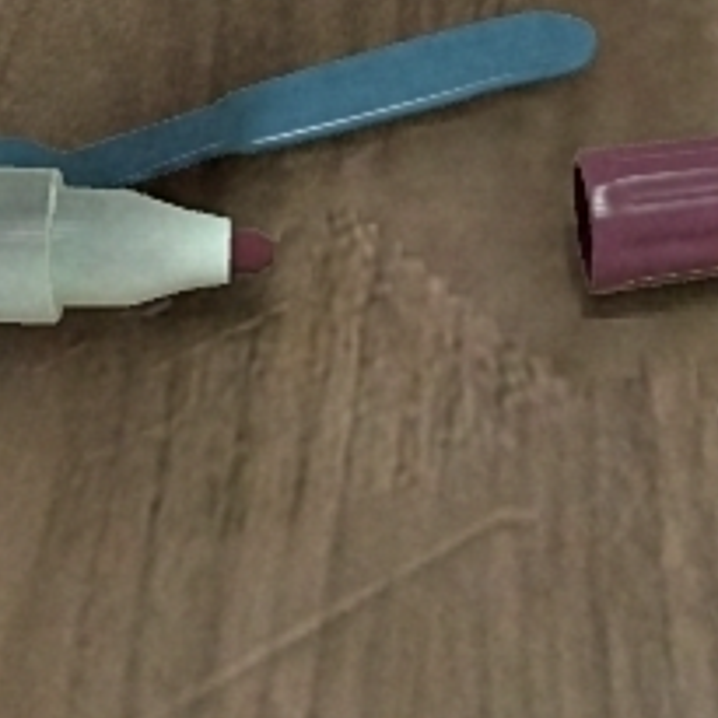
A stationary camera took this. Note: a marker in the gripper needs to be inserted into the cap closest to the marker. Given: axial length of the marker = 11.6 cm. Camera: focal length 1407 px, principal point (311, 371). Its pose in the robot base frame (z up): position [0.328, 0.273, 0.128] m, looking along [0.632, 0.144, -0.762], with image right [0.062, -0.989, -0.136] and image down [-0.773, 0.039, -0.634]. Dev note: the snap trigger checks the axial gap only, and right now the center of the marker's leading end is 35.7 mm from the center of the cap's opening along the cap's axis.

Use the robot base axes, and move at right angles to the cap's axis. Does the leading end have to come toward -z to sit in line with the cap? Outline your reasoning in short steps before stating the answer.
Move toward the bottom of the picture ≈ 1.2 mm, along [-0.70, -0.07, -0.71]
Move further from the camera ≈ 7.7 mm, along [0.70, 0.06, -0.71]
z: 1.2 × -0.71 + 7.7 × -0.71 = -6.3 mm
So: Yes
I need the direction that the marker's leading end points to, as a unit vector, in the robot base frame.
[0.09, -0.98, -0.20]
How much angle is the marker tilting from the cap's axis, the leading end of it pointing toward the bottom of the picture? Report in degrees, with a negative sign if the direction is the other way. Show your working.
Leading end at (273, 252)
20 mm back along its center line: (95, 247)
If it were straight, that would be at (101, 274)
The difference has a component of 26.8 px toward the top of the picture
At about 8.85 px/mm, that's 26.8 / 8.85 = 3.0 mm
Its tail end leans asin(3.0 / 20) = 9° that way, so its leading end points toward the bottom of the picture
So: 9
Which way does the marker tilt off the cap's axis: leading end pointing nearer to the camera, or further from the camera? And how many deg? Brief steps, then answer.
If it were straight, the marker would be seen about 96° from end-on
It's seen about 88° from end-on
Its tail end leans 96 - 88 = 8° nearer to the camera, so its leading end points further from the camera
So: Further, 8°
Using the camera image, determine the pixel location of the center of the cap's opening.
(583, 223)
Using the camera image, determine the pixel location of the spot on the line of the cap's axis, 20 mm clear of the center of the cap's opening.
(412, 244)
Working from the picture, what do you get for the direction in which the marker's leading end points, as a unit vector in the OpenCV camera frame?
[1.00, 0.02, 0.07]
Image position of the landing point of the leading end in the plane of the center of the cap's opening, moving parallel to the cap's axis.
(589, 211)
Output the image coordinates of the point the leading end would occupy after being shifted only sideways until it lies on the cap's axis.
(281, 261)
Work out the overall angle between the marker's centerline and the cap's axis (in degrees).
12°
